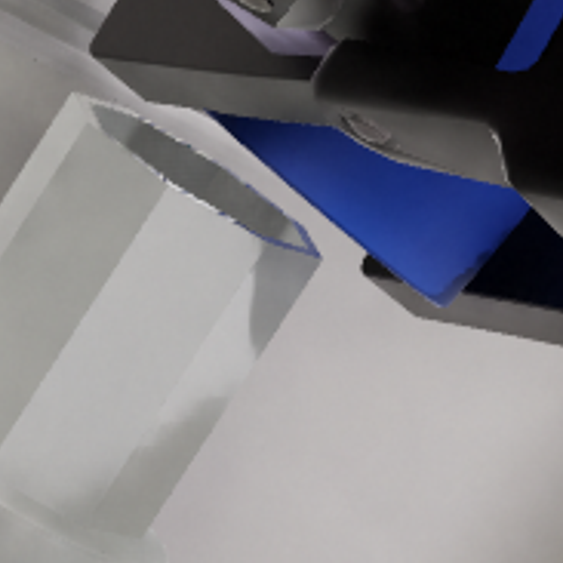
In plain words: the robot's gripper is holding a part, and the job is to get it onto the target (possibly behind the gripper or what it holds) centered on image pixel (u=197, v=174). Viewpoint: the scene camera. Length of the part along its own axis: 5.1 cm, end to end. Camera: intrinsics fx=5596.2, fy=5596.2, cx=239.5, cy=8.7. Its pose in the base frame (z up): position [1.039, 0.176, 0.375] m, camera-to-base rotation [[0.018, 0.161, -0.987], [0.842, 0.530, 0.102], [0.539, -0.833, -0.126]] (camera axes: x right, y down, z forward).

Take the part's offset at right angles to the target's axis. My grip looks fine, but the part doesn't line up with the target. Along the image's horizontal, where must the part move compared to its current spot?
To the left of it.
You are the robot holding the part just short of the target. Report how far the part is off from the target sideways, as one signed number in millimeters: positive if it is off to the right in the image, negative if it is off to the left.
+8.5 mm
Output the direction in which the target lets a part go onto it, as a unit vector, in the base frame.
[0.00, 0.00, -1.00]
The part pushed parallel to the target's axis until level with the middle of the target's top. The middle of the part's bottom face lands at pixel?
(285, 226)
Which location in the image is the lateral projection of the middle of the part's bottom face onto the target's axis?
(218, 141)
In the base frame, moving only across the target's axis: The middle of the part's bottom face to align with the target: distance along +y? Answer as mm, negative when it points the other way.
-8.8
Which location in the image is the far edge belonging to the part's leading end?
(307, 185)
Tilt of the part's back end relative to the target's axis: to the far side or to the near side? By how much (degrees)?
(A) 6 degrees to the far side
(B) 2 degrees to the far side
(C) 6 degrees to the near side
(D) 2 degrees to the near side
A
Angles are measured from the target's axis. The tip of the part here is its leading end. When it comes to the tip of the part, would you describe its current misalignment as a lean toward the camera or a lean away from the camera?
Toward
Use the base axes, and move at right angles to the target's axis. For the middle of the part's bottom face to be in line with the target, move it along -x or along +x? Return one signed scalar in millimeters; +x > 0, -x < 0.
1.4
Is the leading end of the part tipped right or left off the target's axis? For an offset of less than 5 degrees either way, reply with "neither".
Left
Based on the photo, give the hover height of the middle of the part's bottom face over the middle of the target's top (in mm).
3.3 mm
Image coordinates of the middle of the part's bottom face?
(307, 193)
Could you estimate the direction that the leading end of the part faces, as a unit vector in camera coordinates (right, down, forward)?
[-0.65, 0.76, 0.02]
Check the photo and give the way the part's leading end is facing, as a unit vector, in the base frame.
[0.09, -0.14, -0.99]
